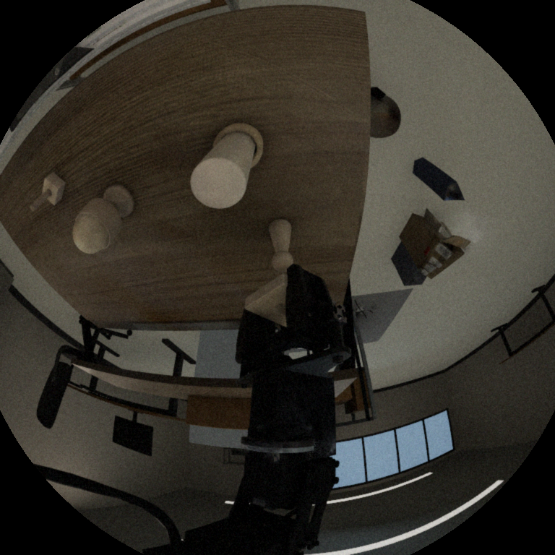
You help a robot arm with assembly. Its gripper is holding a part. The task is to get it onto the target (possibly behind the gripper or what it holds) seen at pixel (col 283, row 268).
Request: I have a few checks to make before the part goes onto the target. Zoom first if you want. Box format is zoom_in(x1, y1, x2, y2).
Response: zoom_in(230, 210, 350, 330)
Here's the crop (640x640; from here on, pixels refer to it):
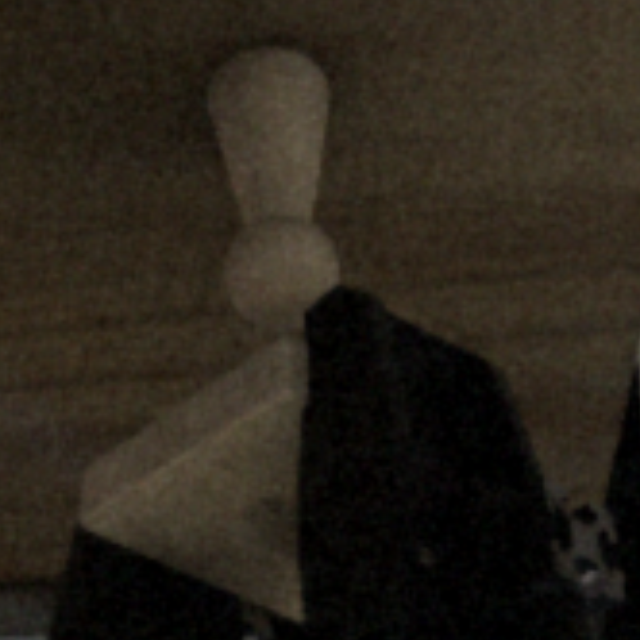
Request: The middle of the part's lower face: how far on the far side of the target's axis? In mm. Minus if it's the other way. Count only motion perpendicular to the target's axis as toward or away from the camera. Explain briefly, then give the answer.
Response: Leading end at (299, 468), target at (284, 313)
Gap along the axis ≈ 36.4 mm
Pushed straight on, it lands at (286, 285)
Its miss has a component of 27.3 px toward the camera
Scale that way ≈ 4.15 px/mm
Offset = 27.3 / 4.15 = 6.6 mm
=> -6.6
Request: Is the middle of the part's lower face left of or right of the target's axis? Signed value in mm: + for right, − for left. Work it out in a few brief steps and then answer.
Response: Leading end at (299, 468), target at (284, 313)
Gap along the axis ≈ 36.4 mm
Pushed straight on, it lands at (286, 285)
Its miss has a component of 3.3 px right
Scale that way ≈ 6.04 px/mm
Offset = 3.3 / 6.04 = 0.5 mm
=> +0.5
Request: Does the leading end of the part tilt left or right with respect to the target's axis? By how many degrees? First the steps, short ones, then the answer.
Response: Leading end at (299, 468)
10 mm back along its center line: (299, 528)
If it were straight, that would be at (303, 527)
The difference has a component of 4.4 px left
At about 7.26 px/mm, that's 4.4 / 7.26 = 0.6 mm
Its tail end leans asin(0.6 / 10) = 3° that way, so its leading end points right
=> Right, 3°
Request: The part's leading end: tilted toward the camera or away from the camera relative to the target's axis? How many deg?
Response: Toward, 1°
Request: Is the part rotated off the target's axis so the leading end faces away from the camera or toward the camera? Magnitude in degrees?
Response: Toward, 1°
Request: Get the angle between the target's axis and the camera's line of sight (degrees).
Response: 47°
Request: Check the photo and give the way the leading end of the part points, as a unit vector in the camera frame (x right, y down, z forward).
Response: [0.02, -0.77, 0.63]
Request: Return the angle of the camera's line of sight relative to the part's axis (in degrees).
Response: 56°
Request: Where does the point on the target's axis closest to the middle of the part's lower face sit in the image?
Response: (297, 494)
